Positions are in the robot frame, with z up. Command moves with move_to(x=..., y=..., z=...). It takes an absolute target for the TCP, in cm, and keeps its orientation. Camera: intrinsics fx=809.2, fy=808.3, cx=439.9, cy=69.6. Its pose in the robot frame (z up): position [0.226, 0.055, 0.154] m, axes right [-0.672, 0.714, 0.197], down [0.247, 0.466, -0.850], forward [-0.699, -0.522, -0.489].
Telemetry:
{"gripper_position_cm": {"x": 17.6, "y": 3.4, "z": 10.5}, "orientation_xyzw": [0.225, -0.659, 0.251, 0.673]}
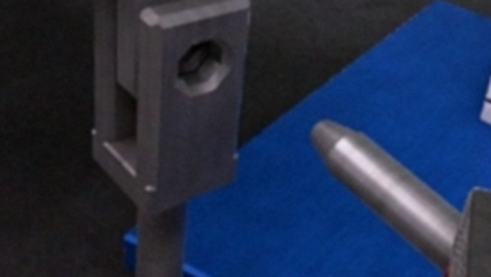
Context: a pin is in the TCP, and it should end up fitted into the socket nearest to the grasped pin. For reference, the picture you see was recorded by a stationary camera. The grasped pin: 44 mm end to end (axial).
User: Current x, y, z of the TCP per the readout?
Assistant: {"x": 17.6, "y": 3.4, "z": 10.5}

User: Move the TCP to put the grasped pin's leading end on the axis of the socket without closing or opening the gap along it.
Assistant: move_to(x=17.9, y=3.4, z=10.5)
